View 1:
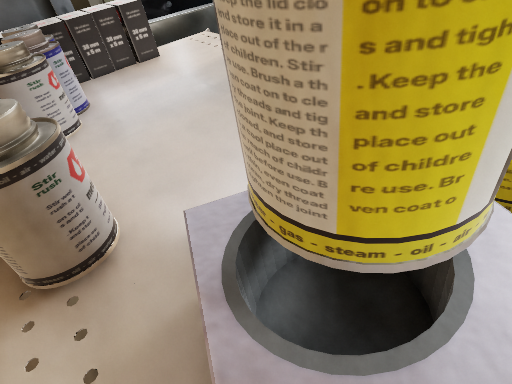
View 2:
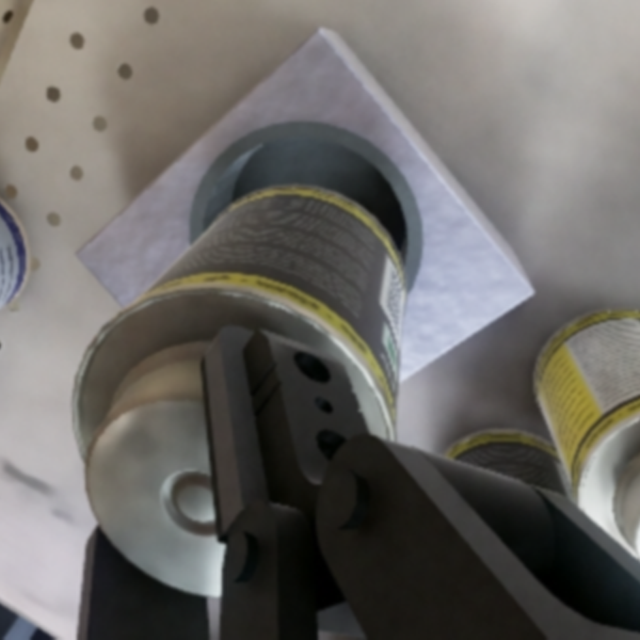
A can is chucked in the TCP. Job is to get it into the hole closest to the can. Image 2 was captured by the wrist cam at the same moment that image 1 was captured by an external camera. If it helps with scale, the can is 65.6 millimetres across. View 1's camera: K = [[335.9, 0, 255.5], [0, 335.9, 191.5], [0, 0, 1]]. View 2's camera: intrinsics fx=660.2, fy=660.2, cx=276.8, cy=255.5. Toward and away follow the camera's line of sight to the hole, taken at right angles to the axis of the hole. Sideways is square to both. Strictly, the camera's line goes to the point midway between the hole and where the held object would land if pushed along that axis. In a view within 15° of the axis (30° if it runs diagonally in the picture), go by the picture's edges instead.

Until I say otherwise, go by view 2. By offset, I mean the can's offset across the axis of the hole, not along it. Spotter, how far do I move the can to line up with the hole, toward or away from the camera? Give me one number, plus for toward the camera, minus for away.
+4.5 mm
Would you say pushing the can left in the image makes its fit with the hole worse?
No
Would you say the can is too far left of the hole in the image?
No
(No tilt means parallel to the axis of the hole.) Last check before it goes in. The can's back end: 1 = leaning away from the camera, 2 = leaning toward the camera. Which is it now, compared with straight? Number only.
1
